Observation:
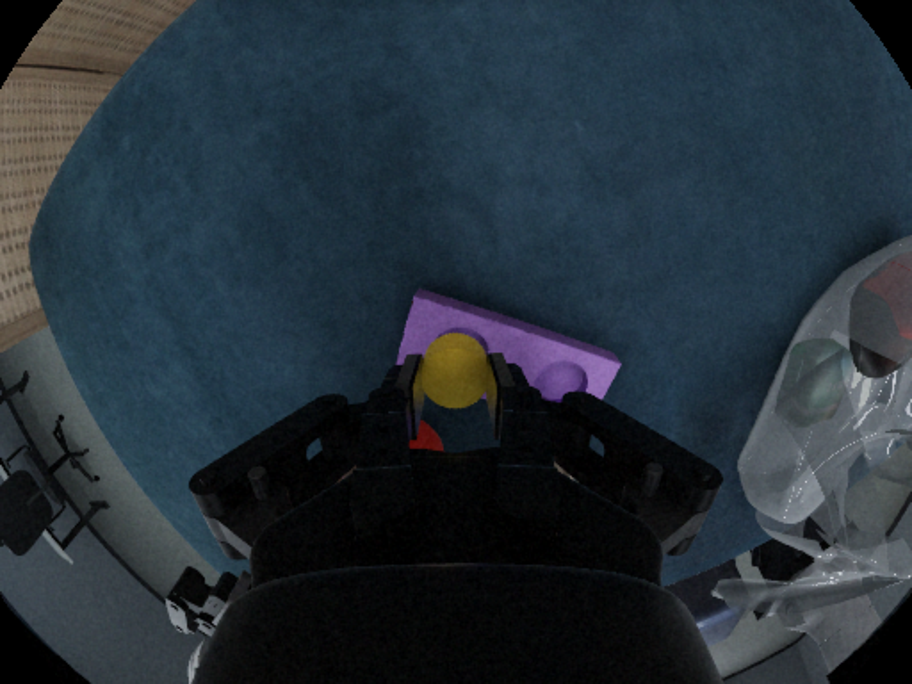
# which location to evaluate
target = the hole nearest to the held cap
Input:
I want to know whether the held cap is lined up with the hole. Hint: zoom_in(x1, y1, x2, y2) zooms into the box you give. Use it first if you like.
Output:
zoom_in(390, 230, 570, 410)
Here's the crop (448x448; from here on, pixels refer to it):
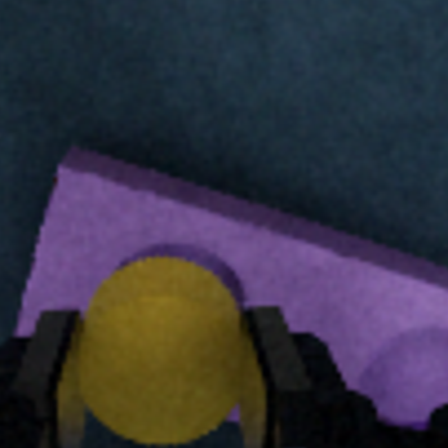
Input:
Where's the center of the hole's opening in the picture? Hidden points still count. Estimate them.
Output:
(174, 310)
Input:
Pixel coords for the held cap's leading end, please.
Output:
(162, 329)
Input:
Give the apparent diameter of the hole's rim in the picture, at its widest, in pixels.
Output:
145 px
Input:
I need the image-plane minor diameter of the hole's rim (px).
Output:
131 px
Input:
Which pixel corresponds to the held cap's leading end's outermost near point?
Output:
(175, 256)
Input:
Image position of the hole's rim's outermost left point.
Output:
(103, 297)
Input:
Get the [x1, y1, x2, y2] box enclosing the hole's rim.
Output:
[102, 242, 247, 374]
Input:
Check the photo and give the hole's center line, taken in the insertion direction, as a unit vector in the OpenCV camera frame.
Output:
[0.08, -0.39, 0.92]
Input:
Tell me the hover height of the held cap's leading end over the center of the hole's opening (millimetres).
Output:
30 mm
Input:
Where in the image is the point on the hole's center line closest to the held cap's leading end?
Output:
(163, 375)
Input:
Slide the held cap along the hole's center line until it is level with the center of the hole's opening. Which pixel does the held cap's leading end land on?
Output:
(174, 270)
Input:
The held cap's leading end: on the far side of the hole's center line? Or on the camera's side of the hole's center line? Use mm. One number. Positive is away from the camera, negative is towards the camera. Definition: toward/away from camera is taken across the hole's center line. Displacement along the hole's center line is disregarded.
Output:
-10
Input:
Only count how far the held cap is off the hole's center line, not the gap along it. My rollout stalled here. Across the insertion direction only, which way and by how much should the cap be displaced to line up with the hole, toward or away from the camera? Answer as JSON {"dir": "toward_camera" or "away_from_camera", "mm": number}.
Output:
{"dir": "away_from_camera", "mm": 10}
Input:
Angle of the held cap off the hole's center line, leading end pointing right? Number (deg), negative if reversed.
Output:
-4
